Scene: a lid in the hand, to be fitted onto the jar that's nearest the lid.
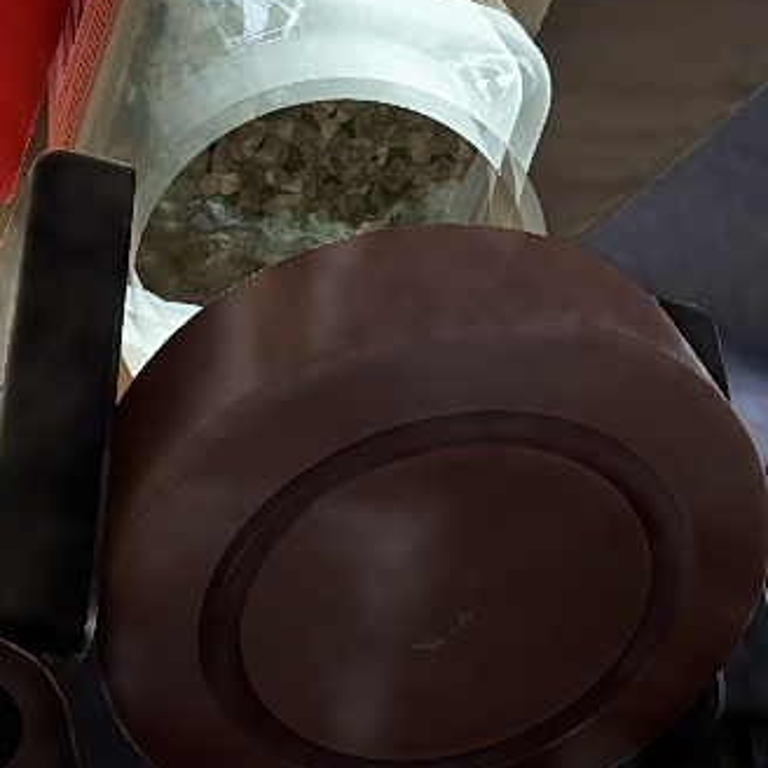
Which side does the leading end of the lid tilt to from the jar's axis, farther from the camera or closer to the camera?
Closer
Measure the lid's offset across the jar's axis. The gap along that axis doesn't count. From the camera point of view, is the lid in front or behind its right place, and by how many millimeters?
Behind, 0.6 mm
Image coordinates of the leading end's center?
(408, 493)
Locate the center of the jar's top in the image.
(334, 286)
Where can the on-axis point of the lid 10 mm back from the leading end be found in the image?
(441, 589)
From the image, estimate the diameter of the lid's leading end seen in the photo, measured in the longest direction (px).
632
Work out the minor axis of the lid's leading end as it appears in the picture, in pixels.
475
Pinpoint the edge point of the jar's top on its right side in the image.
(545, 217)
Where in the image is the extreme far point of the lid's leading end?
(475, 696)
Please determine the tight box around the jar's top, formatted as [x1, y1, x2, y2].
[108, 76, 546, 469]
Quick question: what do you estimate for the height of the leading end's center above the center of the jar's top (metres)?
0.0303
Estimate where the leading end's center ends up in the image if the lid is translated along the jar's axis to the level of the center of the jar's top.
(341, 290)
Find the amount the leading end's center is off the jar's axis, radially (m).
0.0007
